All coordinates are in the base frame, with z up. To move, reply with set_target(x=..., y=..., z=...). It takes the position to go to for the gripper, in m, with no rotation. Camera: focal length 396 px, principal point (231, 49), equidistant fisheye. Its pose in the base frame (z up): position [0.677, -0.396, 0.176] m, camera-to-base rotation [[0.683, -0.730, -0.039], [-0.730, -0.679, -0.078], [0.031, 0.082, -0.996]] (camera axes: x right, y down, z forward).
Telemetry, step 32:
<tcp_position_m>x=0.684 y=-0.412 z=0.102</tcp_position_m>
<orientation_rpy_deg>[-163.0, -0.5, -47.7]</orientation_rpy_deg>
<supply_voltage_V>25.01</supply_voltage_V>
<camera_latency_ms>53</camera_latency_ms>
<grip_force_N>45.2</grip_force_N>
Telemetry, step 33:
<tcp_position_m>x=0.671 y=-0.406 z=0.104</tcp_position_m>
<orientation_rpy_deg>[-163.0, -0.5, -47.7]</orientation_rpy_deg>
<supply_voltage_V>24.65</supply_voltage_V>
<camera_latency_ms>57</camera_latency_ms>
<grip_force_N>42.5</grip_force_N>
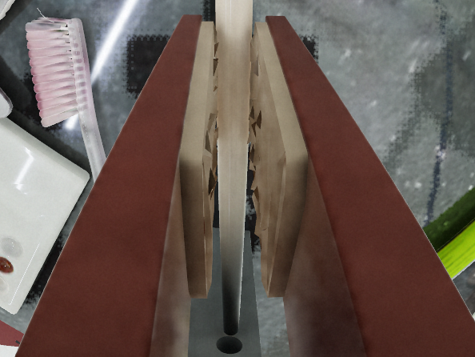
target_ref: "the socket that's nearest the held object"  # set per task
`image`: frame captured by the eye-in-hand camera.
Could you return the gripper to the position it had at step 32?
set_target(x=0.684, y=-0.412, z=0.102)
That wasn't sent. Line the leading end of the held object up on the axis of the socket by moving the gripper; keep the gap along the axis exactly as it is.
set_target(x=0.671, y=-0.406, z=0.109)
